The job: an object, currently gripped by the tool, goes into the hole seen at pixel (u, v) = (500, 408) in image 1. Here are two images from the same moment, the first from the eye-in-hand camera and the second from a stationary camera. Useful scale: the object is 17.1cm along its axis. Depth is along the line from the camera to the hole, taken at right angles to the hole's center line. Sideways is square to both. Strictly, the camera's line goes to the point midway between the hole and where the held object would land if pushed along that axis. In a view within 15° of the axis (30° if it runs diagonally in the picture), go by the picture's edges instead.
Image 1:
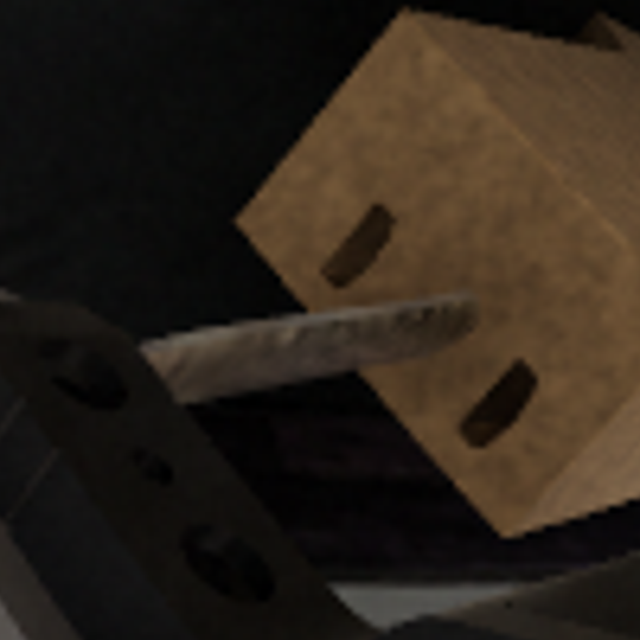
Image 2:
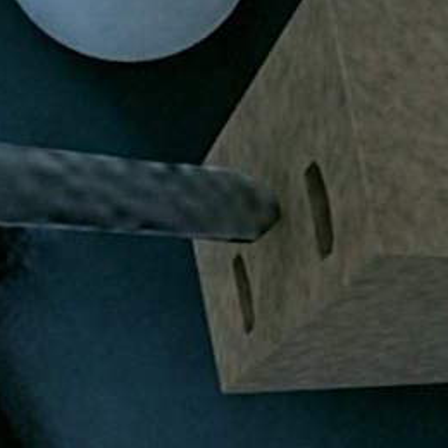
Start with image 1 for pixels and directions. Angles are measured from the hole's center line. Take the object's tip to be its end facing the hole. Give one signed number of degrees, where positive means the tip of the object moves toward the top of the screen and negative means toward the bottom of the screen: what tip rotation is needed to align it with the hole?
-3
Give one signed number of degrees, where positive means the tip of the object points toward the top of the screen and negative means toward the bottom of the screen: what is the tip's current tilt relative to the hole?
3
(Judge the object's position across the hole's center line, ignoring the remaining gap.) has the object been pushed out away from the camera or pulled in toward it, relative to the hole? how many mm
pushed out away from the camera, 1.8 mm
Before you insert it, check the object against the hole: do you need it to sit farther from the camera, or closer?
Closer
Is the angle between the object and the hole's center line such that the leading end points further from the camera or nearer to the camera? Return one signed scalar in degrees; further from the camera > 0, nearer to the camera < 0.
2
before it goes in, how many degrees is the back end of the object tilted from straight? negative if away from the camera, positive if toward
+2°
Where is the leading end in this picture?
[469, 323]
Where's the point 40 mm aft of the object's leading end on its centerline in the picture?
[264, 361]
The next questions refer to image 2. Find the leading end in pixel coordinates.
[276, 208]
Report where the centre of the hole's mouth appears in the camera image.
[320, 208]
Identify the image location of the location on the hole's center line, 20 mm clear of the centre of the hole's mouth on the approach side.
[167, 198]
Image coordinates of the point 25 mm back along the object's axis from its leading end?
[93, 189]
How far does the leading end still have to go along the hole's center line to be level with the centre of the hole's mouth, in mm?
1.1 mm
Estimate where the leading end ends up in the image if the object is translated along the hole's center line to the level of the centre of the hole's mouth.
[283, 208]
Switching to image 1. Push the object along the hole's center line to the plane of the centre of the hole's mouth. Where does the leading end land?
[474, 323]
